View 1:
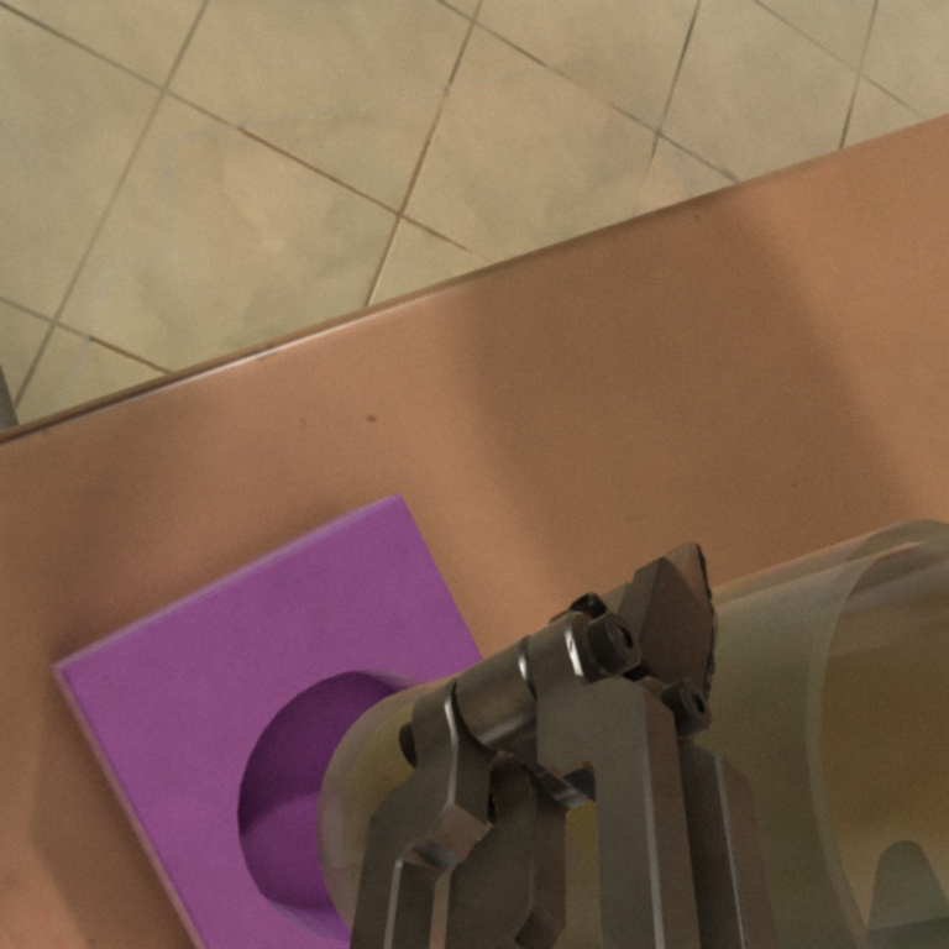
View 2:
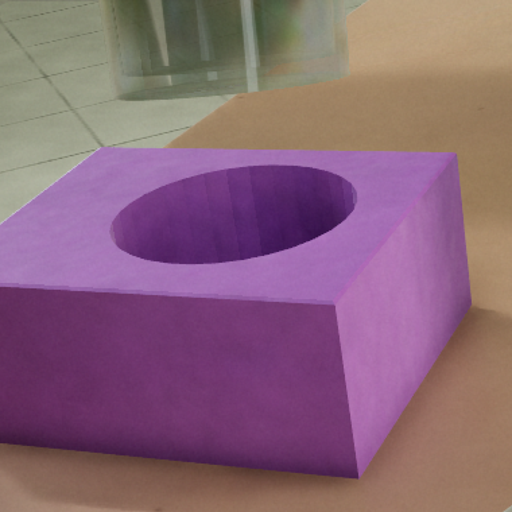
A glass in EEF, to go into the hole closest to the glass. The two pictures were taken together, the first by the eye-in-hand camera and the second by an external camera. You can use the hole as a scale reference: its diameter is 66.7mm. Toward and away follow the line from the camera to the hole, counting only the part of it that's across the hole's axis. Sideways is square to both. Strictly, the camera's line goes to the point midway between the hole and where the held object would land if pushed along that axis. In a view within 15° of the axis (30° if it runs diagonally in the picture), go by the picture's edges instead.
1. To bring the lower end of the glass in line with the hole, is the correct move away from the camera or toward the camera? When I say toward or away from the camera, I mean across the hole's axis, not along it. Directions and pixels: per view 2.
toward
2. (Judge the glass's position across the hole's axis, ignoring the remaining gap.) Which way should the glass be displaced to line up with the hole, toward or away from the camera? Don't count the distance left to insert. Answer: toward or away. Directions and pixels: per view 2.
toward
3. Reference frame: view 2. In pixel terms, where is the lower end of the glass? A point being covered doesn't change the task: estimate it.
x=231, y=85
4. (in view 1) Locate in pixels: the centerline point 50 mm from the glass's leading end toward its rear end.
x=577, y=813
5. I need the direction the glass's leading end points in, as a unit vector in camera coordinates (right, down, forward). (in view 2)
[0.10, 0.98, 0.18]
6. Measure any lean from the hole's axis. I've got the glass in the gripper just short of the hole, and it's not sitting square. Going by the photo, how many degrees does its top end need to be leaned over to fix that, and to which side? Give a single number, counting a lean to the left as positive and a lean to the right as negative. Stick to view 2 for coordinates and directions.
3°
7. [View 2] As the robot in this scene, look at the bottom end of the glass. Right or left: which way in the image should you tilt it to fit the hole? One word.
right
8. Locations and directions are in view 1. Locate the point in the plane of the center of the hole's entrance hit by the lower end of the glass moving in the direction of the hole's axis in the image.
x=388, y=803
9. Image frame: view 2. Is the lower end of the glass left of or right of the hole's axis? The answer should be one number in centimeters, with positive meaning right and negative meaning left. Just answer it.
+0.48
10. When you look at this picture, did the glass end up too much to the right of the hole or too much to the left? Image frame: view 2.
right
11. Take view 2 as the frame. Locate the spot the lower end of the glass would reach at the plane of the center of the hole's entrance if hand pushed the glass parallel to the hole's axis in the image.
x=250, y=205
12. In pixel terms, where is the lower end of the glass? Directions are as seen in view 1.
x=438, y=823
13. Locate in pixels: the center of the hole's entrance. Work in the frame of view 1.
x=368, y=802
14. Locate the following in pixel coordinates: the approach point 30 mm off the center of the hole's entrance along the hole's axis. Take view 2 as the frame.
x=216, y=105
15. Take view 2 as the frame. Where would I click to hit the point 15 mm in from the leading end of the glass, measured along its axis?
x=225, y=27
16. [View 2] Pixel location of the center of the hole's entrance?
x=233, y=211
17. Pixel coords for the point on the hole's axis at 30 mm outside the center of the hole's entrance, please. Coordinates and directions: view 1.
x=411, y=819
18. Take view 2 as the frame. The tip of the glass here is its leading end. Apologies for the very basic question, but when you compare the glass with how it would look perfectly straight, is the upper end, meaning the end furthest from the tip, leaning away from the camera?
Yes
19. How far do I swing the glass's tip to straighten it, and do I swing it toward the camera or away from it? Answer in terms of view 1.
6°, away from the camera
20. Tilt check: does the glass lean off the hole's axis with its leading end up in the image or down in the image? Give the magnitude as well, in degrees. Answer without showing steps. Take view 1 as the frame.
down, 12°
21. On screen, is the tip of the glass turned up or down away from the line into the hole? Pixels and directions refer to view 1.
down
